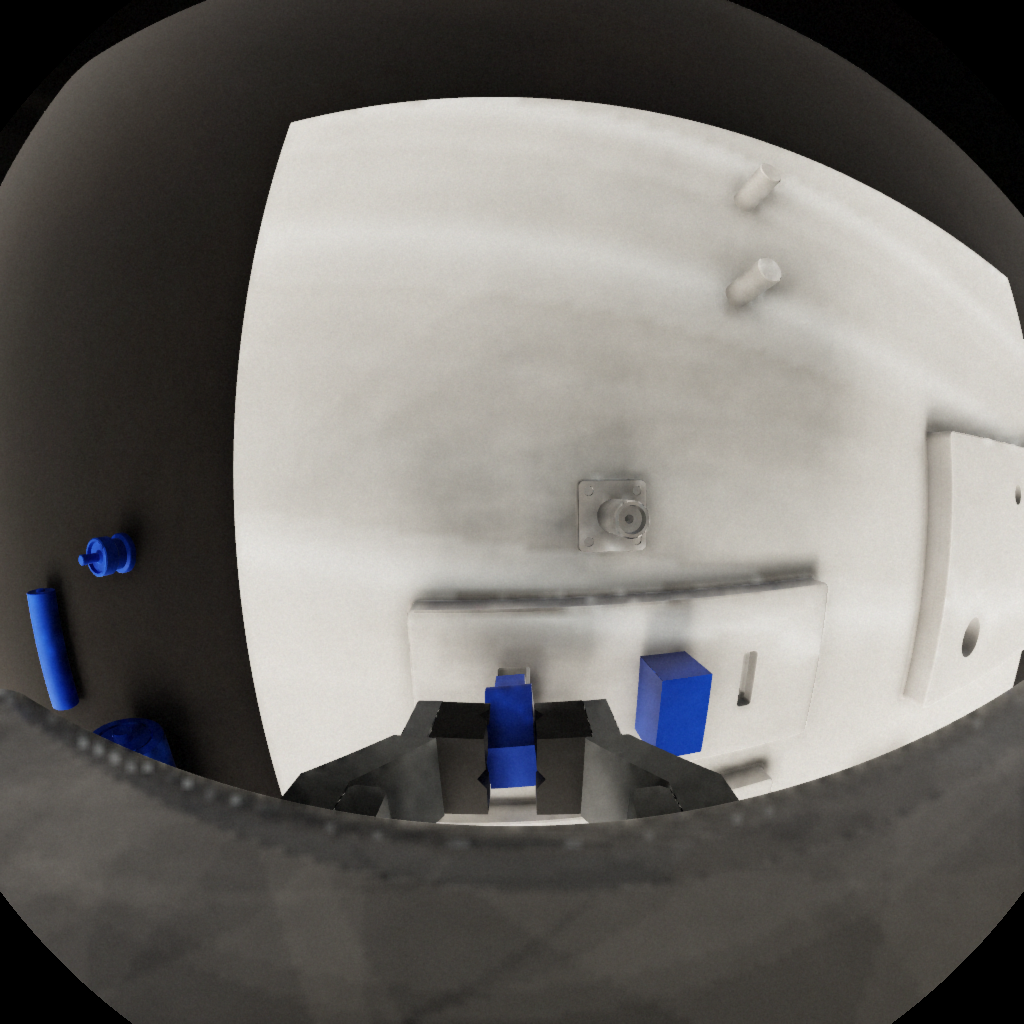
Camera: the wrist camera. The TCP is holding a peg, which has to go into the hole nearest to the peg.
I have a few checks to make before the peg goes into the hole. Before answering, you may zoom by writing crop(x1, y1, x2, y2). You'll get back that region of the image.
crop(430, 660, 620, 850)
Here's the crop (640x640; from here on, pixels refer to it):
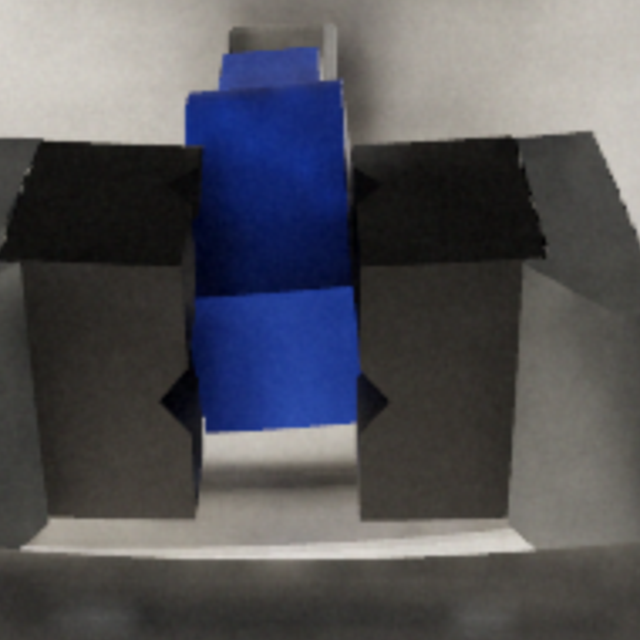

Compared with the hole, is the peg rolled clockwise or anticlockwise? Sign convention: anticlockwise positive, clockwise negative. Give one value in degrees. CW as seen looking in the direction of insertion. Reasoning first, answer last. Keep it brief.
Across its leading end, its midline runs from (238, 169) to (332, 161)
Matched to the hole, that would run from (237, 166) to (332, 165)
So it's rolled about 5° anticlockwise
Final answer: 5

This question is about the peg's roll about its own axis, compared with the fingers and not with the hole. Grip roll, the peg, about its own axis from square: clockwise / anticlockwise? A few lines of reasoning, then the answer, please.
Across its leading end, its midline runs from (238, 169) to (332, 161)
Square in the fingers, that would run from (237, 166) to (332, 165)
So it's rolled about 5° anticlockwise
Final answer: Anticlockwise

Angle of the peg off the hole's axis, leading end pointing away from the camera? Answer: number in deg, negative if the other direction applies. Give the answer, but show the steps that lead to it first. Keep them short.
If it were straight, the peg would be seen about 28° from end-on
It's seen about 27° from end-on
Its back end leans 28 - 27 = 1° nearer to the camera, so its leading end points further from the camera
Final answer: 1

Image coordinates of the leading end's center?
(285, 166)

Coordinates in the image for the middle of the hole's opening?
(284, 146)

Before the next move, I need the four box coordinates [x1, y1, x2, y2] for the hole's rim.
[228, 23, 337, 259]

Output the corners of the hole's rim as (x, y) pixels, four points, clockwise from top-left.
(228, 27), (335, 23), (337, 254), (236, 259)

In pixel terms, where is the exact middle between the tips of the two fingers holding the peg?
(280, 230)

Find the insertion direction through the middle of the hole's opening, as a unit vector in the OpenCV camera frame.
[-0.04, -0.04, 1.00]

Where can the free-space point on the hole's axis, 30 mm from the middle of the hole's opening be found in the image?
(311, 387)

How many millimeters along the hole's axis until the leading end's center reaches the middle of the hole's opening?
2.9 mm

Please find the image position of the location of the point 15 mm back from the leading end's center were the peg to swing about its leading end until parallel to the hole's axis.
(296, 276)

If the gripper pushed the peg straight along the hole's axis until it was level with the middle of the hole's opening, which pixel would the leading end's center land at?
(283, 147)
